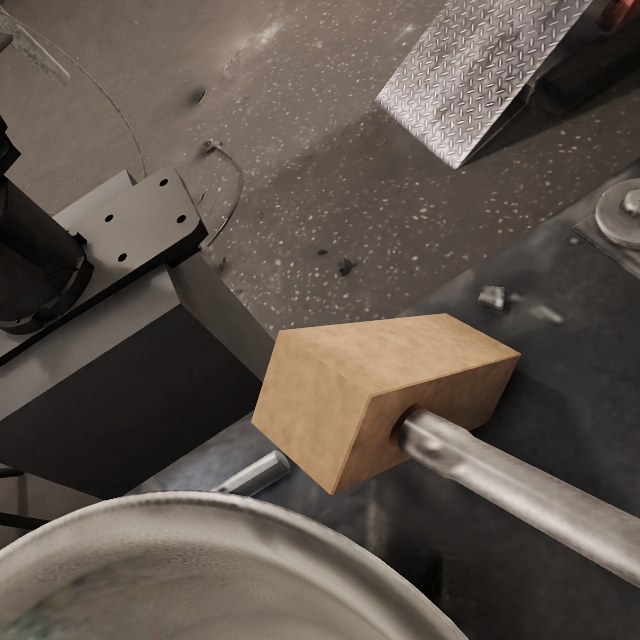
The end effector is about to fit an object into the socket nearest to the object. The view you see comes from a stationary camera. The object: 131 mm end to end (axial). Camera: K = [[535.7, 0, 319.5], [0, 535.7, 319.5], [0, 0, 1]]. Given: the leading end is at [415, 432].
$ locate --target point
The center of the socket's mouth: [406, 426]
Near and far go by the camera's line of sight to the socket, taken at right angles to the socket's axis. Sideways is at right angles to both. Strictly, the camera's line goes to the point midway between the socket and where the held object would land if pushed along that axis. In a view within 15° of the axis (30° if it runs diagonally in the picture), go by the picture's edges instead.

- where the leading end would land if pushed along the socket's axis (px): [406, 425]

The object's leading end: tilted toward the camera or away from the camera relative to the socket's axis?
away

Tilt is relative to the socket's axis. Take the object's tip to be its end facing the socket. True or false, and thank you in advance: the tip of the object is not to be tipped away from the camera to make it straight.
True

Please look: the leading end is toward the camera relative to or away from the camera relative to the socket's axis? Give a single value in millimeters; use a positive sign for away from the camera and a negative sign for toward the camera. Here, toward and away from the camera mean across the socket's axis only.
-0.5
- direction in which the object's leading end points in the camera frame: [-0.64, -0.27, 0.71]
